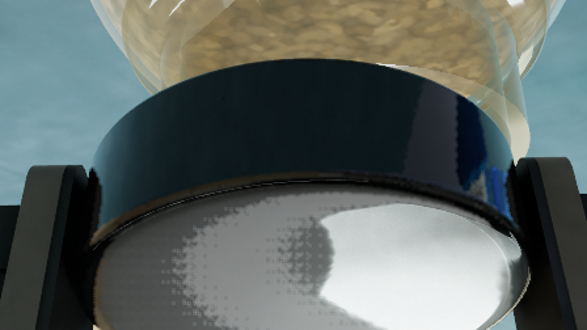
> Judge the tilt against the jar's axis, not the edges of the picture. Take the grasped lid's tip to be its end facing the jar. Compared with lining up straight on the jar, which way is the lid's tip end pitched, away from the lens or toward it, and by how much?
Away from the lens, 9°
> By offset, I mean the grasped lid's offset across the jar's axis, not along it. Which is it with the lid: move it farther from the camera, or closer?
Move it farther from the camera, 2.7 mm.
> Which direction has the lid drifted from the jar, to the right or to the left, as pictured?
It has drifted to the left.
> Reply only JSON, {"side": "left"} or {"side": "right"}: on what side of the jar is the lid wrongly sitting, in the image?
{"side": "left"}
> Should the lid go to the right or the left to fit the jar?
It should go to the right.
